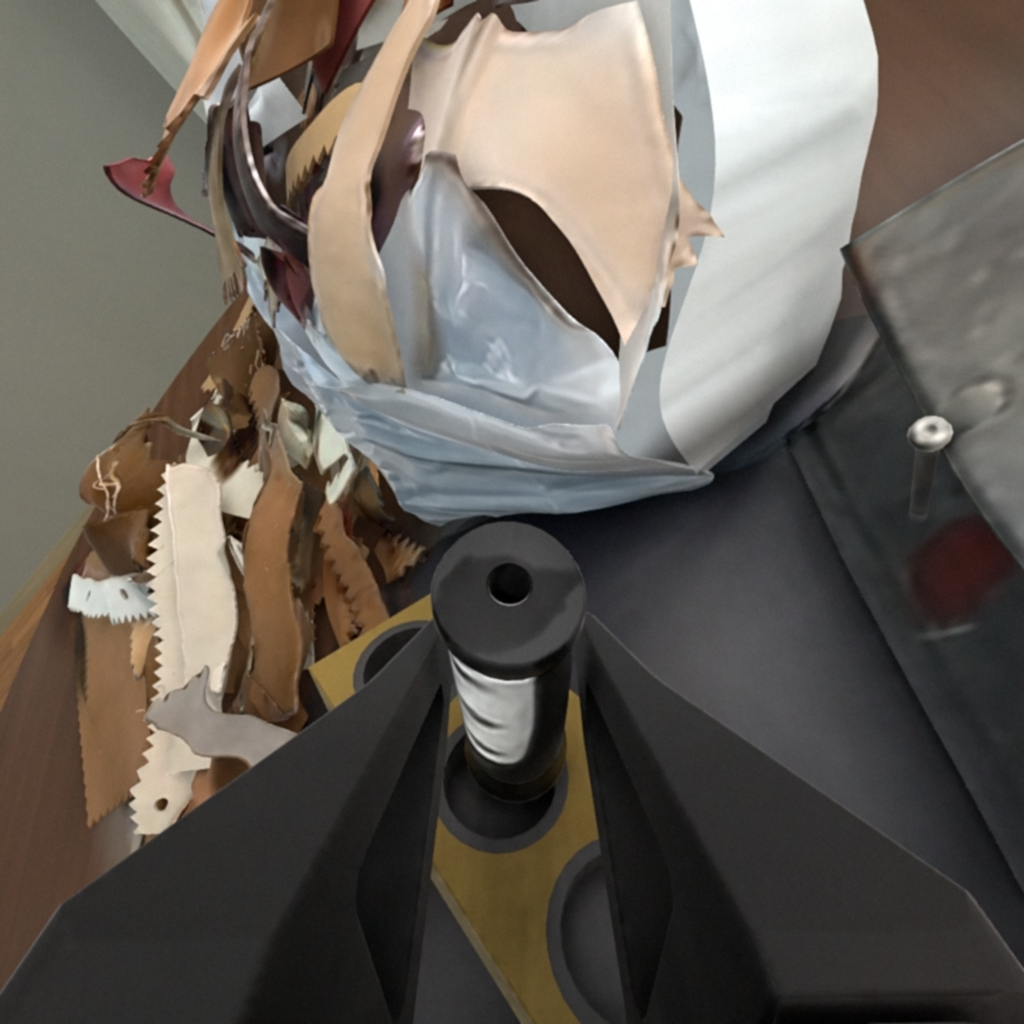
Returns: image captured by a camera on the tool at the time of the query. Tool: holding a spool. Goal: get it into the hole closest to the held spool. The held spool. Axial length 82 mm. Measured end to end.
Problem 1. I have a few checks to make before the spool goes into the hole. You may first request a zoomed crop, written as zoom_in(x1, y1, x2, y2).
zoom_in(240, 380, 830, 970)
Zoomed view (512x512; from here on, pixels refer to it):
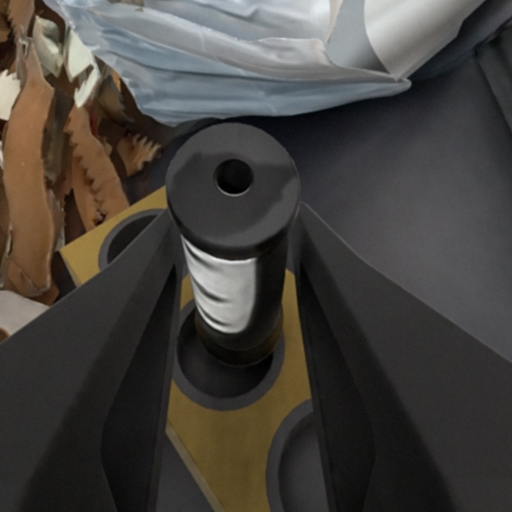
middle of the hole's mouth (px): (225, 341)

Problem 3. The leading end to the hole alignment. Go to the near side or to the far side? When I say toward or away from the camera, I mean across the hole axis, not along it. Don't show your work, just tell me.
near side

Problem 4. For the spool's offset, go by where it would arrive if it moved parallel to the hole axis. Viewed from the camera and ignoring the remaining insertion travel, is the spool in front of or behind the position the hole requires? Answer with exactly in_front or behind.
behind
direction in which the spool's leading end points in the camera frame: [0.02, 0.67, 0.74]

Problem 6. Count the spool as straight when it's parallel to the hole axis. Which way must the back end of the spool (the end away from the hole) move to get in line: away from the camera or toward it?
Away from the camera
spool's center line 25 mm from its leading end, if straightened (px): (238, 278)
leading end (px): (239, 318)
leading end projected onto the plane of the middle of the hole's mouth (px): (239, 321)
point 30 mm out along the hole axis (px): (222, 293)

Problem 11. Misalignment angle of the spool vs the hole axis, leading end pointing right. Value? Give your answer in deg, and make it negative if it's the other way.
0
